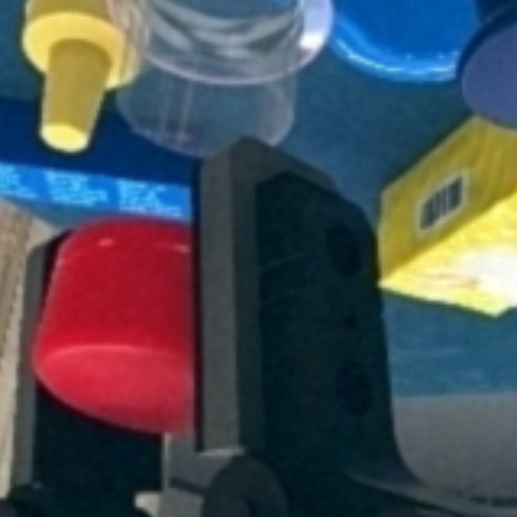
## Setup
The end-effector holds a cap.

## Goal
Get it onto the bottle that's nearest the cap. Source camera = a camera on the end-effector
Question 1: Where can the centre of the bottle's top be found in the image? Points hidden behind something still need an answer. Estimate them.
(204, 111)
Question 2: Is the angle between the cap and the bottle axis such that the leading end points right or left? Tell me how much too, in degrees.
Right, 3°
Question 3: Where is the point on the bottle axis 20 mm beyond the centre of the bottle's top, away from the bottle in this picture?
(185, 240)
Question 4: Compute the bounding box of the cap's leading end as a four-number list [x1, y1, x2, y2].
[59, 216, 278, 335]
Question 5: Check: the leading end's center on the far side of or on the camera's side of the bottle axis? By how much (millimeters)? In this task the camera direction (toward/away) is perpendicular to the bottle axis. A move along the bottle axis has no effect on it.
Far side, 6.3 mm
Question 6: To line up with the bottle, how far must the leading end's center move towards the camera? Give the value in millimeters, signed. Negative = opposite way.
6.3
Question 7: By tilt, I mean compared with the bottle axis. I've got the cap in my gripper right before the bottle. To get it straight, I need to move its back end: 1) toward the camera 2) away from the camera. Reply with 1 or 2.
2
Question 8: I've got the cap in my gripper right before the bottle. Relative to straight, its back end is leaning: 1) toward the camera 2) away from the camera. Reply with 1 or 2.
1
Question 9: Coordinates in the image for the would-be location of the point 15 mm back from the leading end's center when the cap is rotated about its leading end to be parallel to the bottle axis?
(152, 387)
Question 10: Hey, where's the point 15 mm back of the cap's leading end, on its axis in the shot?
(147, 381)
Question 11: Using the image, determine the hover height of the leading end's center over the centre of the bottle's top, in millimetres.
23.8 mm
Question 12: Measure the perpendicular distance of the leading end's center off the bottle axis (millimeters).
6.5 mm
